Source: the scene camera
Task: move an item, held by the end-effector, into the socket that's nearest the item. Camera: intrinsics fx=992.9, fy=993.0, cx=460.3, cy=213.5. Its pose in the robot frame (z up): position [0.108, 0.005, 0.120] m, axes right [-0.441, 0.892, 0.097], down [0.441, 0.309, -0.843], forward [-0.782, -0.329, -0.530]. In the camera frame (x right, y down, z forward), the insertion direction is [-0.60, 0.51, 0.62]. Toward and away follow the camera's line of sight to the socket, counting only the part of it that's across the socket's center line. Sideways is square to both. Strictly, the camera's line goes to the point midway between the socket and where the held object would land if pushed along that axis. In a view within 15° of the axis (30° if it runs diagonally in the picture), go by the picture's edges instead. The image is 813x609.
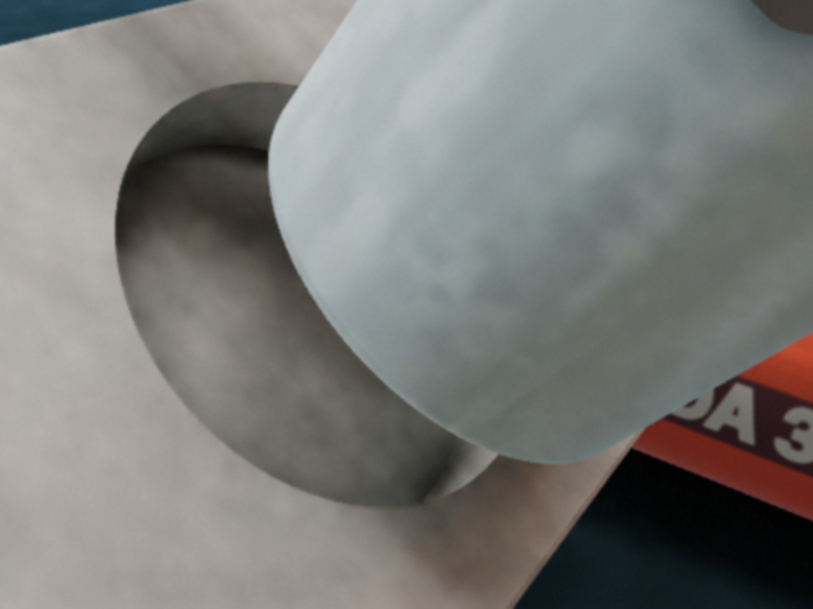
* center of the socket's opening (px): x=346, y=274
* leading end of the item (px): x=456, y=265
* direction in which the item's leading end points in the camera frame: [-0.63, 0.61, 0.48]
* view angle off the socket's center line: 44°
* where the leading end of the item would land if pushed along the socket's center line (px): x=407, y=303
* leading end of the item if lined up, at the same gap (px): x=393, y=232
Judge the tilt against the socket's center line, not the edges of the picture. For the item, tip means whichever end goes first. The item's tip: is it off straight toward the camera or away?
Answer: Toward, by 10°.
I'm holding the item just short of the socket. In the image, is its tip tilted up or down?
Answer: Down
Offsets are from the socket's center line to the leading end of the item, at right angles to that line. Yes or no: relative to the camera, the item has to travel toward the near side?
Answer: Yes
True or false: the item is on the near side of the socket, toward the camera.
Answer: False
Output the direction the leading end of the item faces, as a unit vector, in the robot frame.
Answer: [0.18, -0.53, -0.83]
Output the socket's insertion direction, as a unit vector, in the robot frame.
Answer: [0.00, -0.58, -0.81]
